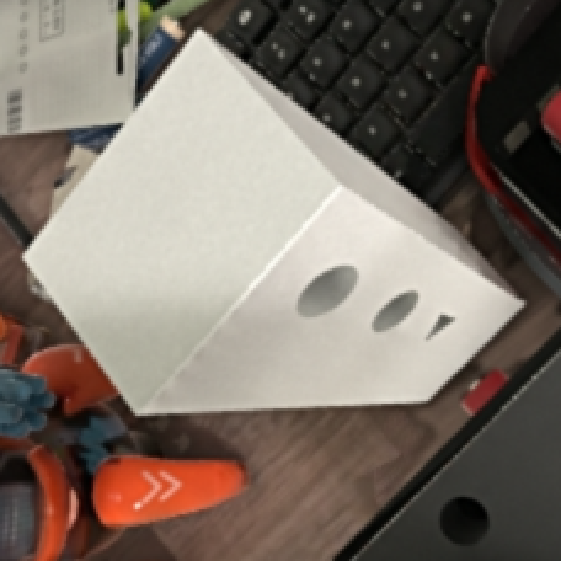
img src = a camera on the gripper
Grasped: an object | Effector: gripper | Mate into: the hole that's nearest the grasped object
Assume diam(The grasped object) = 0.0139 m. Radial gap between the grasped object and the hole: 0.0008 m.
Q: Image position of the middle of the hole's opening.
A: (395, 311)

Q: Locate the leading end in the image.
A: (476, 382)

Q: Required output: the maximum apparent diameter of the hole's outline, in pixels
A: 57

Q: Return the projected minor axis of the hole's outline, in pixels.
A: 23

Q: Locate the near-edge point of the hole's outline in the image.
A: (387, 303)

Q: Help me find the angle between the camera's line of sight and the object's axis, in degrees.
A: 84

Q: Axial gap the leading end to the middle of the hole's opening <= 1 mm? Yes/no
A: no

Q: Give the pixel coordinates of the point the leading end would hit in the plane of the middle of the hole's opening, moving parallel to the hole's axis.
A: (409, 307)

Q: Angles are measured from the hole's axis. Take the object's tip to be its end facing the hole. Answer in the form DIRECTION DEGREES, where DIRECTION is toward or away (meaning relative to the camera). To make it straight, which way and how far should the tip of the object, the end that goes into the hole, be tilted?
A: away 7

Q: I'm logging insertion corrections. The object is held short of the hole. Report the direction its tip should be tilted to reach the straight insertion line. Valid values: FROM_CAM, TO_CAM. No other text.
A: FROM_CAM

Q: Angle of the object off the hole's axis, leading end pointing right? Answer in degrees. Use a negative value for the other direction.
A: -2

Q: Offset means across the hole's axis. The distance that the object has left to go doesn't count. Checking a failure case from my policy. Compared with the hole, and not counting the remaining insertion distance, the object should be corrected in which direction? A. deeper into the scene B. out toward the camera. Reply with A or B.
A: B

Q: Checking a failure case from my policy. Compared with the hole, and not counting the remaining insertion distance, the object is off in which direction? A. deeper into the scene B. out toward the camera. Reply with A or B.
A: A
